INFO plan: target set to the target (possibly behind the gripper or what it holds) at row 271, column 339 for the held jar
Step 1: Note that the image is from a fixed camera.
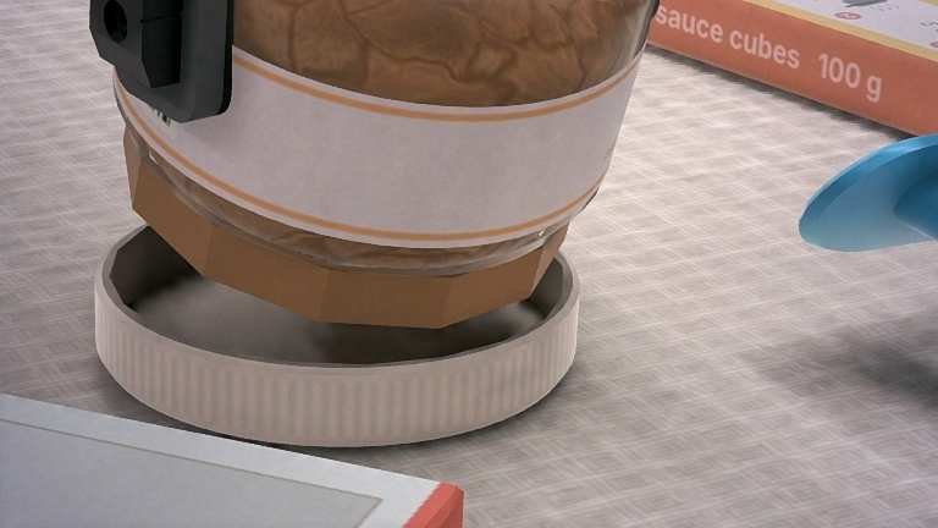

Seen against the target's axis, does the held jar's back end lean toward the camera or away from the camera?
toward
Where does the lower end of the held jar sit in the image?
(345, 190)
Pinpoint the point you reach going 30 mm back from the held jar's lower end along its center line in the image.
(379, 39)
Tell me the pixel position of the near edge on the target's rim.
(336, 365)
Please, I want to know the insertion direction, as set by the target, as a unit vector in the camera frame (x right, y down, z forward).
[-0.04, 0.93, 0.37]
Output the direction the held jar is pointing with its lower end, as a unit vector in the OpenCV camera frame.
[-0.21, 0.80, 0.56]
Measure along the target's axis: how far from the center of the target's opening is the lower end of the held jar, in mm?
14.4 mm
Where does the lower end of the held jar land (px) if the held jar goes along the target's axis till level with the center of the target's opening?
(343, 269)
